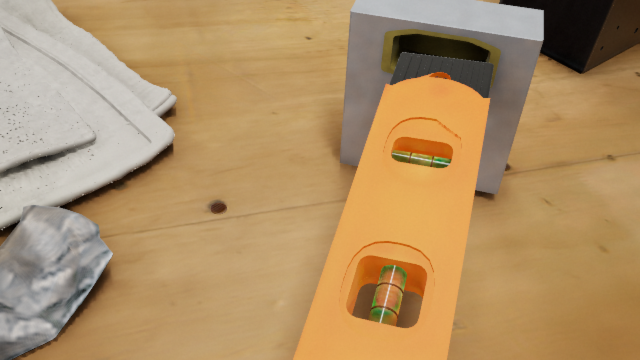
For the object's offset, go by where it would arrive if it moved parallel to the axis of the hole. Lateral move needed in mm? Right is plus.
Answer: -4 mm
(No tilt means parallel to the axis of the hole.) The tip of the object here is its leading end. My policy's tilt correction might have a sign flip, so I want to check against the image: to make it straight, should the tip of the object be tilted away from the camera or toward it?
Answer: The tip should be tilted away from the camera.
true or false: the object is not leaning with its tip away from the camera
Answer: true
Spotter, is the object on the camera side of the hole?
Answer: Yes
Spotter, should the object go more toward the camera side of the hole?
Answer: No
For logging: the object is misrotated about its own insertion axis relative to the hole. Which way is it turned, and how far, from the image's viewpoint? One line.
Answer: counterclockwise 3 degrees
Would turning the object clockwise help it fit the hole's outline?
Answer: Yes.
